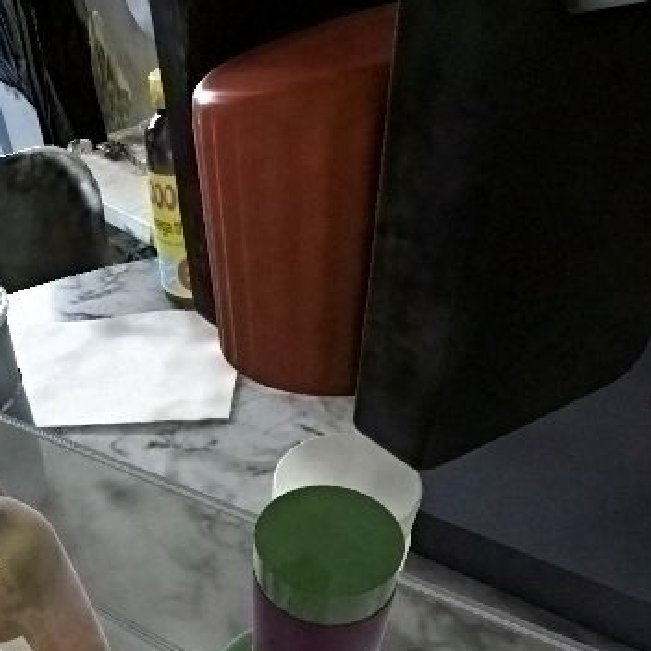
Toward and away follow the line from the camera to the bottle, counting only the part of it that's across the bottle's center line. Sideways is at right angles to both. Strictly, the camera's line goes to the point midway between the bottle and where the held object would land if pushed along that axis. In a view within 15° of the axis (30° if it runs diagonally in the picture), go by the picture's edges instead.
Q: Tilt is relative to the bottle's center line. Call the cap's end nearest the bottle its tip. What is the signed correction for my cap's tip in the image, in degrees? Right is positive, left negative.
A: -3°
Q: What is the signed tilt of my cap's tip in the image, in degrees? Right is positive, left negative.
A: 3°
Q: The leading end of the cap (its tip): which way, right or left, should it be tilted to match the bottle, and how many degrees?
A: Left, 3°
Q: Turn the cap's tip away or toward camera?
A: away
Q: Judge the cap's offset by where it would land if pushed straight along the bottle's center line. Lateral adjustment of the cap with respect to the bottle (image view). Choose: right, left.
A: Right
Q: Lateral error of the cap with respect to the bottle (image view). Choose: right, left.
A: Left
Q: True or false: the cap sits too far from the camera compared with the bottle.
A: False
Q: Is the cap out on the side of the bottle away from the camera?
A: No
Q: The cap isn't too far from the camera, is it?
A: No, it isn't.
